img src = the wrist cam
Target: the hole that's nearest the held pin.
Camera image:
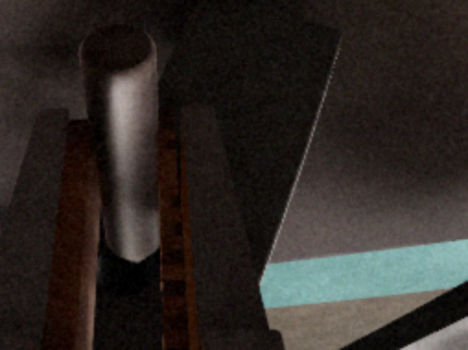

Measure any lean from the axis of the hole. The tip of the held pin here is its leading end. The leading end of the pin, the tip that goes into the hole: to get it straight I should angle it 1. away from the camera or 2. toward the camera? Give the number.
1
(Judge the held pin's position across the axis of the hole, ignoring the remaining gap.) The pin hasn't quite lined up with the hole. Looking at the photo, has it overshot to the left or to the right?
It has overshot to the right.
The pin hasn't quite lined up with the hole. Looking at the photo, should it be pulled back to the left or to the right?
It should be pulled back to the left.
